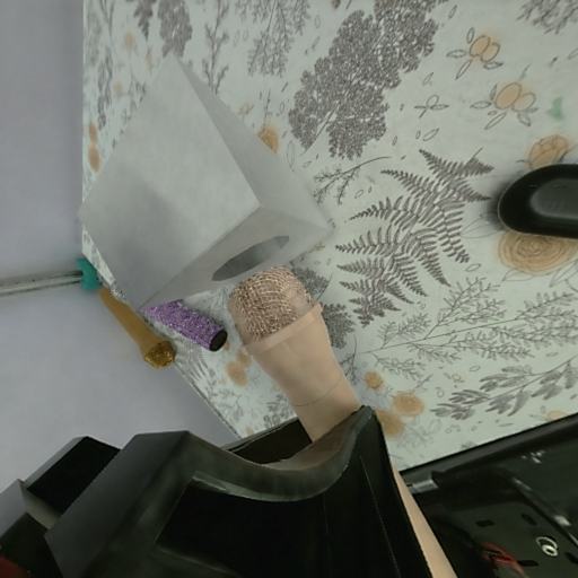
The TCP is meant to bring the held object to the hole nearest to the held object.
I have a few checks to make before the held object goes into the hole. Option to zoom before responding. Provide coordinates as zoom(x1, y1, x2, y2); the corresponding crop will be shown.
zoom(120, 160, 400, 440)
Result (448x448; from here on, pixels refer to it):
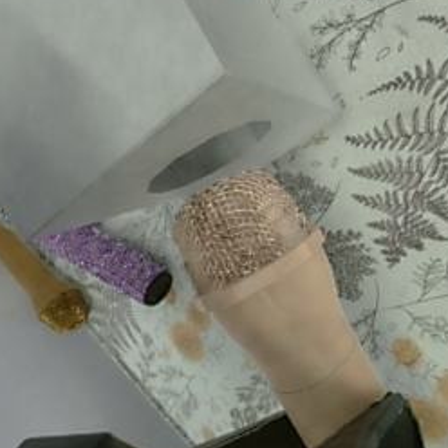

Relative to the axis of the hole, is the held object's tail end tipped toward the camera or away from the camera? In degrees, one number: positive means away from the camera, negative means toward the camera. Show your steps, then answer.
If it were straight, the held object would be seen about 82° from end-on
It's seen about 82° from end-on
Its tail end leans 82 - 82 = 0°
Final answer: 0

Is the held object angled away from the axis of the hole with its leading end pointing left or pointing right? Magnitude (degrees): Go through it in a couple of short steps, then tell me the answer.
Leading end at [213, 184]
50 mm back along its center line: [281, 304]
If it were straight, that would be at [282, 303]
The difference has a component of 0.7 px left
At about 2.78 px/mm, that's 0.7 / 2.78 = 0.3 mm
Its tail end leans asin(0.3 / 50) = 0° that way
Final answer: 0°

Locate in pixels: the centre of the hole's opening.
[212, 159]

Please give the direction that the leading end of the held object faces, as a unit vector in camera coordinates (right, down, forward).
[-0.50, -0.87, -0.01]

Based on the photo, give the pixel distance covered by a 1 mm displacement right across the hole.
2.7

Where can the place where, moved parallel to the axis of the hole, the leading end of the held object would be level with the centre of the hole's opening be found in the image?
[200, 162]
